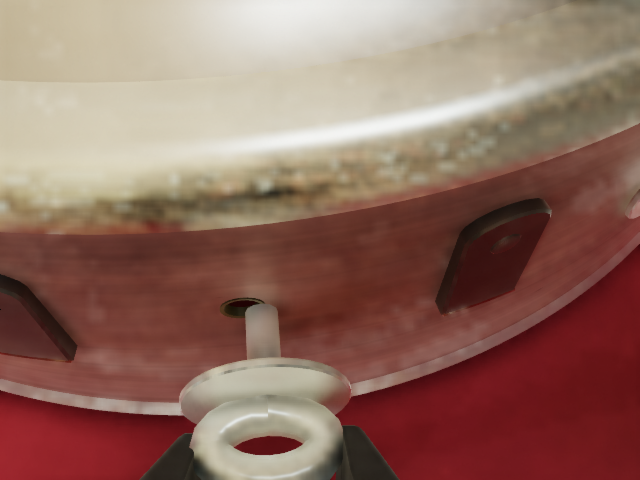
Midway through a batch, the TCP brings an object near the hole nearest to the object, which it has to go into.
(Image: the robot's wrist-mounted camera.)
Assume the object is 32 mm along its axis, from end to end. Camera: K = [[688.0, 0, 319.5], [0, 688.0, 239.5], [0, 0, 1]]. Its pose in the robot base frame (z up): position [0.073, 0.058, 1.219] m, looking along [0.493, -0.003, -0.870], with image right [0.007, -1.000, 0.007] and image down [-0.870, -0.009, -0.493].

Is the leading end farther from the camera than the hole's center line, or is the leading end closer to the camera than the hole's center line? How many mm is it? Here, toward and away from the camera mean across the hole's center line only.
0.4 mm farther
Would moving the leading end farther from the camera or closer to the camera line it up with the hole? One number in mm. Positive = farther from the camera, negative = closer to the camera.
-0.4
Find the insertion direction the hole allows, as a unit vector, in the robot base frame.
[0.99, 0.11, 0.00]
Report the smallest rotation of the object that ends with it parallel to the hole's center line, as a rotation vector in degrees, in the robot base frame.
[1, -6, 1]
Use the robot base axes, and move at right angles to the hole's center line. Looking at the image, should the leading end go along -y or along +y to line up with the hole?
+y
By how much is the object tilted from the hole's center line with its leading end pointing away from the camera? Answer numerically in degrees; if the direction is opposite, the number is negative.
6.2
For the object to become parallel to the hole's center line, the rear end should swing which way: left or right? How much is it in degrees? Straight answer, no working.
1.0° right
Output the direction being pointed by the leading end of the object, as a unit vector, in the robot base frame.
[0.99, 0.10, -0.10]
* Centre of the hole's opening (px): (242, 309)
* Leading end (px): (261, 311)
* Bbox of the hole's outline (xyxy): [224, 301, 260, 316]
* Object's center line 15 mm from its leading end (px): (265, 393)
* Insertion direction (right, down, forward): [-0.11, -0.87, 0.49]
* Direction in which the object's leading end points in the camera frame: [-0.10, -0.81, 0.58]
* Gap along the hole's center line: 0.6 mm
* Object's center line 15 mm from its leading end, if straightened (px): (267, 397)
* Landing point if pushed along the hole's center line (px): (261, 308)
